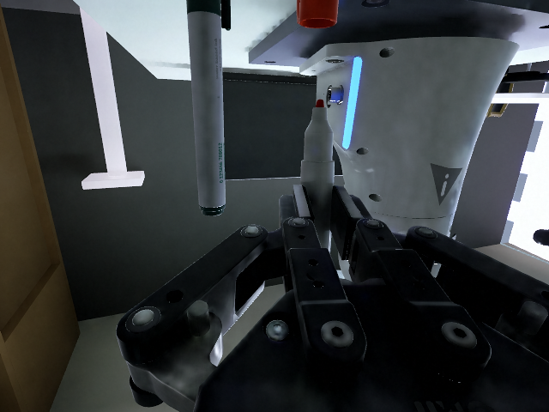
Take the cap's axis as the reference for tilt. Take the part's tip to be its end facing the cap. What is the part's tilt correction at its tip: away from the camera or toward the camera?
The tip needs 4.2° toward the camera.
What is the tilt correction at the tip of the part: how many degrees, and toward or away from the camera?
4.2° toward the camera
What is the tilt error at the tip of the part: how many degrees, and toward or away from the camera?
4.2° away from the camera
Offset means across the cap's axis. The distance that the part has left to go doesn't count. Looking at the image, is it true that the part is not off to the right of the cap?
No
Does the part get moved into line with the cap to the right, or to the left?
left
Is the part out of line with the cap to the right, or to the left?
right
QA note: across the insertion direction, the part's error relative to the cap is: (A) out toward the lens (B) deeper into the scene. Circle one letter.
B
